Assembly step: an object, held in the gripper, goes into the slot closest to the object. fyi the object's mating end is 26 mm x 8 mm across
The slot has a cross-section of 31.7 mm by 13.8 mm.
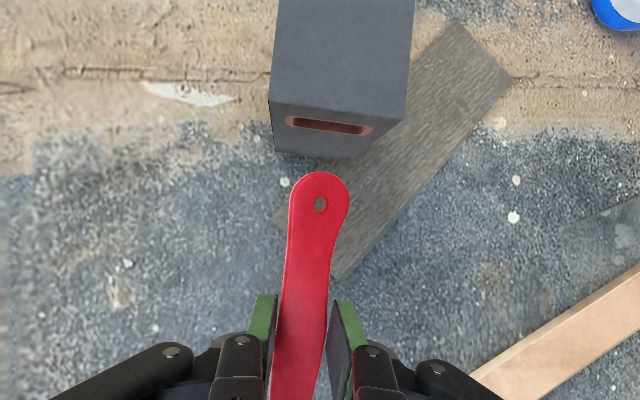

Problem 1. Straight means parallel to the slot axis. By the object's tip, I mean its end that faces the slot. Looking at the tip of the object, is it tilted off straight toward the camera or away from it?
Toward
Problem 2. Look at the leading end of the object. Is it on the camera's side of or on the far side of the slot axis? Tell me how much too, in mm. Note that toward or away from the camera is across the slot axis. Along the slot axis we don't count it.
2.8 mm to the camera's side
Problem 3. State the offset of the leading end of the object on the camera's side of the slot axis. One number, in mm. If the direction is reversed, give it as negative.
2.8
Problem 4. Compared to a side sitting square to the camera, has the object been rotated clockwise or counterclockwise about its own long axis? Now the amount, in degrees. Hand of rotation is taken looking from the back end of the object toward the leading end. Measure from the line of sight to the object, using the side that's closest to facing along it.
11 degrees clockwise
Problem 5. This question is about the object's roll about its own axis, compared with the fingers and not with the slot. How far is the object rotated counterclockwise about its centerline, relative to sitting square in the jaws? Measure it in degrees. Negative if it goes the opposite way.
-7
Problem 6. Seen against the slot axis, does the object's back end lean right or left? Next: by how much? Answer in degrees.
2 degrees left
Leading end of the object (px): [324, 171]
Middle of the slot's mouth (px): [328, 126]
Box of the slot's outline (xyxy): [292, 116, 367, 134]
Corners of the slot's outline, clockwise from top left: [293, 116], [367, 127], [359, 134], [292, 125]
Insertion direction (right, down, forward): [0.11, -0.99, 0.05]
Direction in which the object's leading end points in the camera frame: [0.14, -0.99, -0.06]
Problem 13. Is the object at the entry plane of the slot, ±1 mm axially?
No
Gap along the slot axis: 20.7 mm
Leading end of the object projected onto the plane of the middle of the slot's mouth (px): [329, 124]
